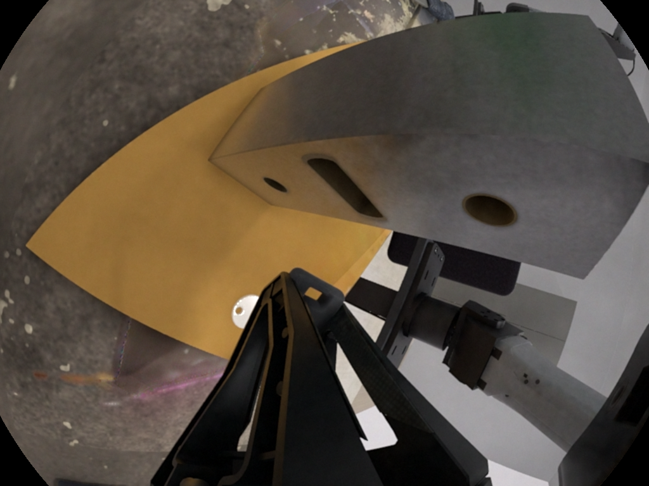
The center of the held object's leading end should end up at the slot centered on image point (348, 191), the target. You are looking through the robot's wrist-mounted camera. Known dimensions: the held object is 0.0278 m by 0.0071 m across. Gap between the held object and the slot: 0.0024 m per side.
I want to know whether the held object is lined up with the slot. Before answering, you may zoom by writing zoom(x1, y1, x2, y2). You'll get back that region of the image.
zoom(200, 100, 460, 360)
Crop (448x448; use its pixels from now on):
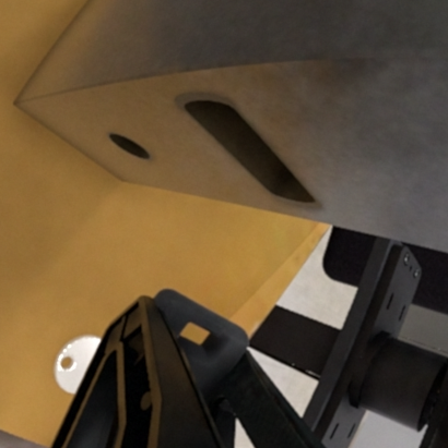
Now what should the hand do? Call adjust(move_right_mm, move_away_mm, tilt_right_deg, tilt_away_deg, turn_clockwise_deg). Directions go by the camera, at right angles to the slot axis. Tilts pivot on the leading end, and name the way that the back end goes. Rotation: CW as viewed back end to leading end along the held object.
adjust(-5.9, -17.3, 10, -14, 14)
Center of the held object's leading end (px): (212, 311)
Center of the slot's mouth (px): (254, 156)
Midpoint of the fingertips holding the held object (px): (181, 343)
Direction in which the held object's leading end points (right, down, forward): [0.59, -0.80, -0.09]
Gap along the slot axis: 27.5 mm
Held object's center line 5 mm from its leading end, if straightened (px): (201, 333)
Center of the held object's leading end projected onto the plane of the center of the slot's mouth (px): (268, 196)
